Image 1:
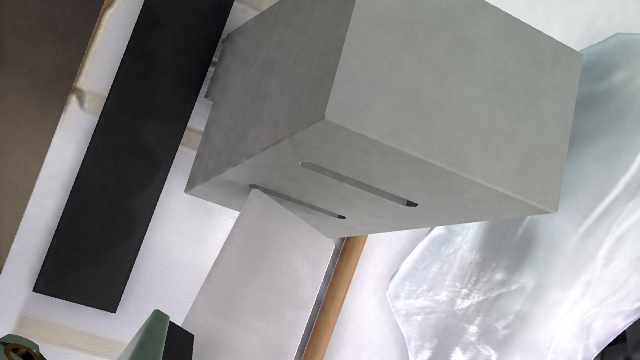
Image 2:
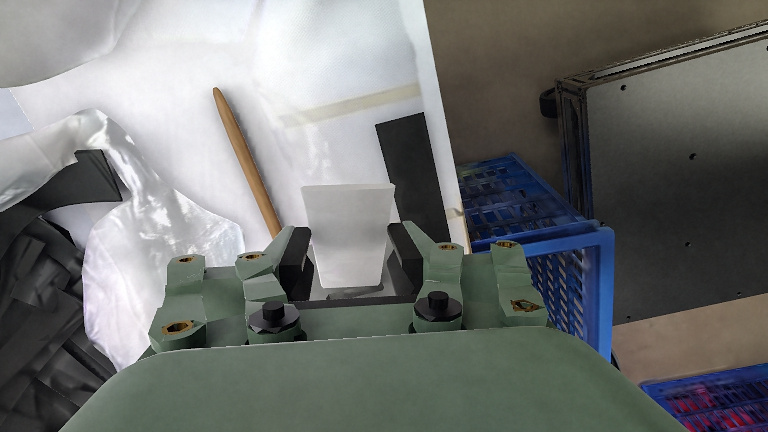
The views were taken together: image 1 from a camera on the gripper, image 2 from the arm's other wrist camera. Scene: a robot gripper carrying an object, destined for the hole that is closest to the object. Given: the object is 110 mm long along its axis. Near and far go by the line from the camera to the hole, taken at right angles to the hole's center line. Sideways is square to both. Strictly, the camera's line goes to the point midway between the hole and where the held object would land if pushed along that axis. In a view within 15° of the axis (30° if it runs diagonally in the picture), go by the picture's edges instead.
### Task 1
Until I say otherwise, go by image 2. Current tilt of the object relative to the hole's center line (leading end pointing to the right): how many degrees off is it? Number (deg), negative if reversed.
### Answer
-7

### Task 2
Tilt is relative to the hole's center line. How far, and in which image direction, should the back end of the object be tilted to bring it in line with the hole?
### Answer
7° to the left

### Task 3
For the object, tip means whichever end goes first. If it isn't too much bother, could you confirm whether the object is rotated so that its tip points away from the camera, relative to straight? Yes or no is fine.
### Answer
Yes

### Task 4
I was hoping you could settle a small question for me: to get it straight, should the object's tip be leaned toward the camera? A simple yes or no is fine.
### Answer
Yes

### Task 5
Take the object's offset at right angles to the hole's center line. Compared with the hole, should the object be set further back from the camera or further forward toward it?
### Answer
Further forward

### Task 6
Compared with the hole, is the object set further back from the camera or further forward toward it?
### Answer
Further back
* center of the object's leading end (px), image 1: (294,218)
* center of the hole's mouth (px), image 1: (298,202)
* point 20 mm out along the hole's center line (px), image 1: (282,258)
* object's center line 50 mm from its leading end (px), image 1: (240,341)
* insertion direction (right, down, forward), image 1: [0.25, -0.93, 0.25]
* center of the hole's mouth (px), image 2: (355,292)
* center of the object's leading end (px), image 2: (350,284)
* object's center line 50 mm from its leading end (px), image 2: (349,252)
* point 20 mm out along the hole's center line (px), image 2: (345,270)
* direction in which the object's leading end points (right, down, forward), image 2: [-0.06, 0.48, 0.88]
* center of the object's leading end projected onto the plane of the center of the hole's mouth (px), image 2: (353,289)
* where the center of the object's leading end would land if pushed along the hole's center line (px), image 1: (298,203)

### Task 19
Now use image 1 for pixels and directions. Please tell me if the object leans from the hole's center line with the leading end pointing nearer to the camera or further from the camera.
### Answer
further

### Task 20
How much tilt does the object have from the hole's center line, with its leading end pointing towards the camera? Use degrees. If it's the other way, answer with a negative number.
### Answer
-28

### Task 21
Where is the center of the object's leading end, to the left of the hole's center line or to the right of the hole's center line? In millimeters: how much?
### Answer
0 mm
